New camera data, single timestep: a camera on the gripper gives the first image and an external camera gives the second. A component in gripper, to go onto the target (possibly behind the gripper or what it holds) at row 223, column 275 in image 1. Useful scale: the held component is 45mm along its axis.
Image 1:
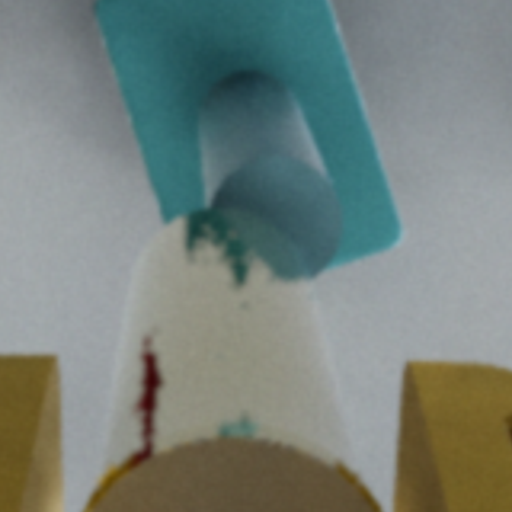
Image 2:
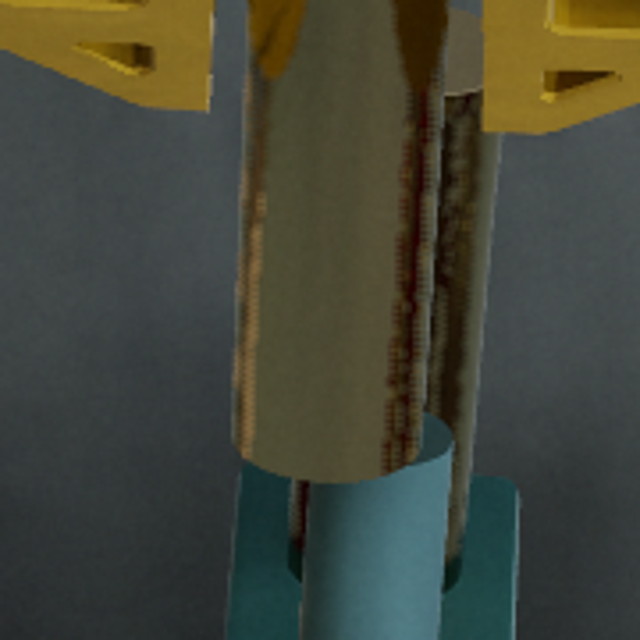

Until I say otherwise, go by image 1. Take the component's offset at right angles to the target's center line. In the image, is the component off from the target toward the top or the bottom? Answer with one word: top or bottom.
bottom

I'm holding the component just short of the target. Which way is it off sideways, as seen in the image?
Left.
